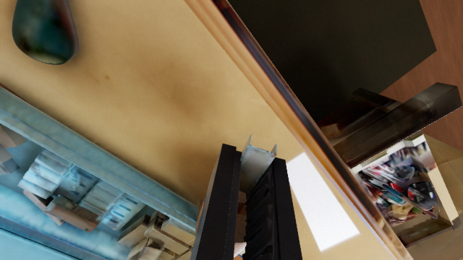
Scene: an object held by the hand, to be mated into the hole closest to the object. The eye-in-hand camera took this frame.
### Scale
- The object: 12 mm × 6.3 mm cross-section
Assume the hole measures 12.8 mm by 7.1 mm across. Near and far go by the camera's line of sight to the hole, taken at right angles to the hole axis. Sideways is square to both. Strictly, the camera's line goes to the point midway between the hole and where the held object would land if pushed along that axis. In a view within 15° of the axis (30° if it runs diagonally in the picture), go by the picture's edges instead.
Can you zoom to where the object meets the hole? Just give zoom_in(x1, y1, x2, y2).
zoom_in(180, 130, 280, 230)
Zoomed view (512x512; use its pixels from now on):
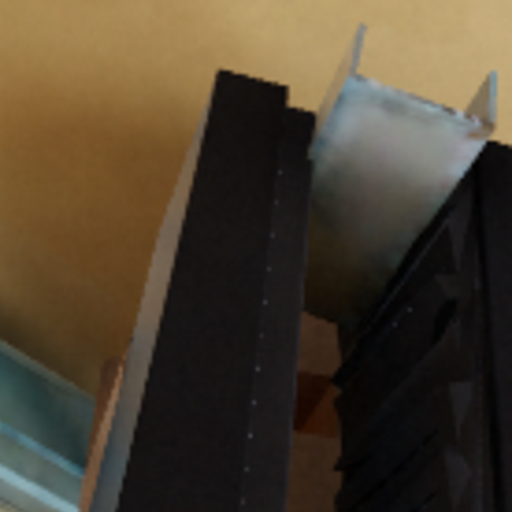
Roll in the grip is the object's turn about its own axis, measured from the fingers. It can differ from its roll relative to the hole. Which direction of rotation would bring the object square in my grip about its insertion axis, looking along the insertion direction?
Counterclockwise
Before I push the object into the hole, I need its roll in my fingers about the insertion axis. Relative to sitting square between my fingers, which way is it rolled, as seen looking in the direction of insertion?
Clockwise
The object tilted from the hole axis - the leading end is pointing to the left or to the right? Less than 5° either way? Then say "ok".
ok
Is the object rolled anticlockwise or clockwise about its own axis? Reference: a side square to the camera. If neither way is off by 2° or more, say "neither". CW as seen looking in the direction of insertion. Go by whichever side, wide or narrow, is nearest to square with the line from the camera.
Anticlockwise
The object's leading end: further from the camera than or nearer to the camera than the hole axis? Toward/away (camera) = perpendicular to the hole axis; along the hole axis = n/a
Further
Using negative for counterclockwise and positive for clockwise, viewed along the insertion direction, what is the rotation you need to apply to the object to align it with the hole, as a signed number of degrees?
-10°
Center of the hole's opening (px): (283, 398)
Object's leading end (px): (303, 283)
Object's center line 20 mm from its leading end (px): (369, 170)
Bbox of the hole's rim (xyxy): [226, 359, 337, 438]
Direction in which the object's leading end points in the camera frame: [-0.26, 0.70, 0.66]
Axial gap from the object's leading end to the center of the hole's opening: 18.7 mm
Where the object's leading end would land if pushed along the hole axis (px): (257, 365)
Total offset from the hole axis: 4.6 mm
